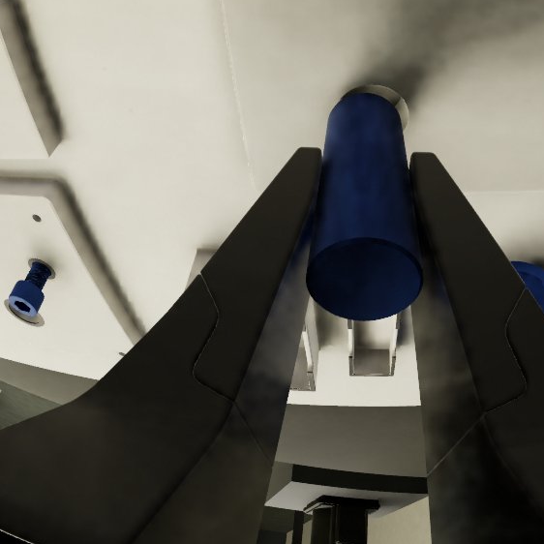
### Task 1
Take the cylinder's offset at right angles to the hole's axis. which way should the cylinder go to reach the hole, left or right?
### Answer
right
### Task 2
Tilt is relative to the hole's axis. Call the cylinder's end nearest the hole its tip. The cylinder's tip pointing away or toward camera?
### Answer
away
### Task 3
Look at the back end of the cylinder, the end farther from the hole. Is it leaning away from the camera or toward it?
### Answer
Toward it
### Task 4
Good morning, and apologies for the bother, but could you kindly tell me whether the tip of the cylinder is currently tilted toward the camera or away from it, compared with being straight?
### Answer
Away
